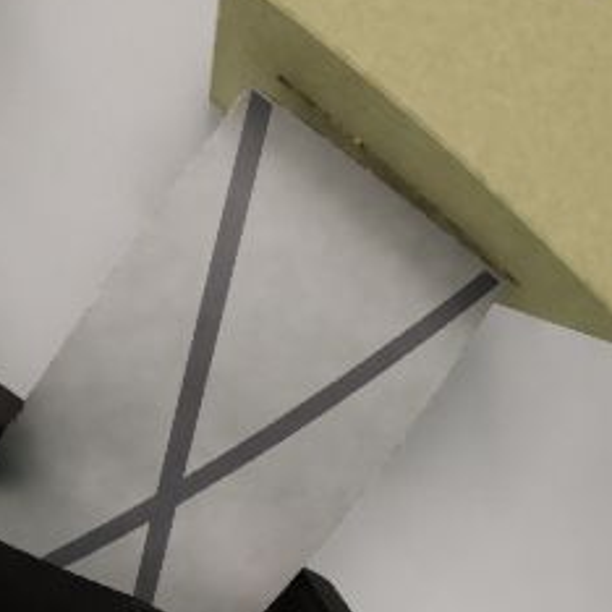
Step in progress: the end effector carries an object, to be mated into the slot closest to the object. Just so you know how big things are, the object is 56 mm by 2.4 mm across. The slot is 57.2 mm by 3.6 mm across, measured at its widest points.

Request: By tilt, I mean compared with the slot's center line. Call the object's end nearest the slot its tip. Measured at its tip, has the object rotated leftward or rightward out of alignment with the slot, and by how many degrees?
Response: Leftward, 4°
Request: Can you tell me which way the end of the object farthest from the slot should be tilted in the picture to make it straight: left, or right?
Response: Left
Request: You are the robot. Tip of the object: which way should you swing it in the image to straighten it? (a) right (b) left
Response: a
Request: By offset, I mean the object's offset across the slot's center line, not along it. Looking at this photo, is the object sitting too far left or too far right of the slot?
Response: It's sitting too far left.
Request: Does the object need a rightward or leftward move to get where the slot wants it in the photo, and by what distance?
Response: Rightward, 3.3 mm
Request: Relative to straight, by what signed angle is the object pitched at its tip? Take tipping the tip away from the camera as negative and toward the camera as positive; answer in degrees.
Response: -3°
